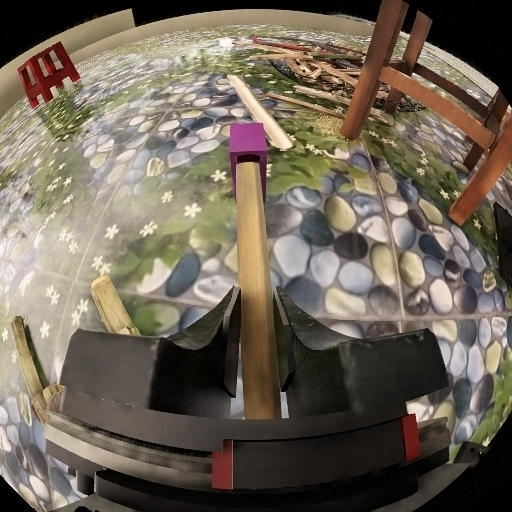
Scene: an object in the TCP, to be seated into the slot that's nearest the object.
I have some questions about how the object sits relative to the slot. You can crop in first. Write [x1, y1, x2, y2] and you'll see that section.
[200, 130, 310, 240]
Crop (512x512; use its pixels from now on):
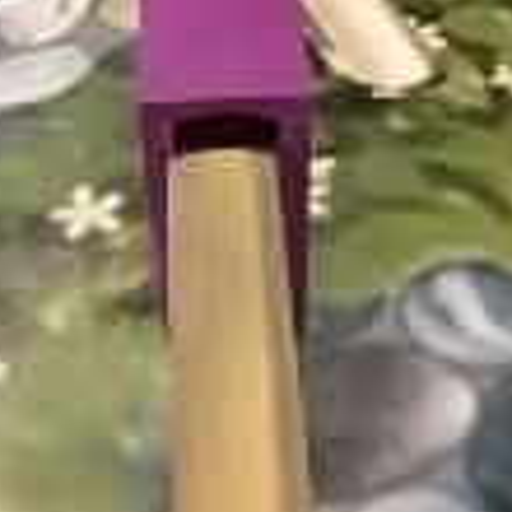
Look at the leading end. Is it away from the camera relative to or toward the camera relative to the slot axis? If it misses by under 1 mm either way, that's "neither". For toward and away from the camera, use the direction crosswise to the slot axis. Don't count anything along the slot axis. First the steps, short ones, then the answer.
Leading end at (221, 162), slot at (224, 129)
Gap along the axis ≈ 15.7 mm
Pushed straight in, it lands at (219, 116)
Its miss has a component of 13.3 px toward the camera
Scale that way ≈ 3.54 px/mm
Offset = 13.3 / 3.54 = 3.8 mm
Answer: Toward
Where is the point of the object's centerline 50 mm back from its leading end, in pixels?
(232, 346)
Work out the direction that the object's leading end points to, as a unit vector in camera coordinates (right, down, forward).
[-0.06, -0.89, 0.46]
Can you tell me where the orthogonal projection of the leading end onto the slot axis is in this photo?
(227, 175)
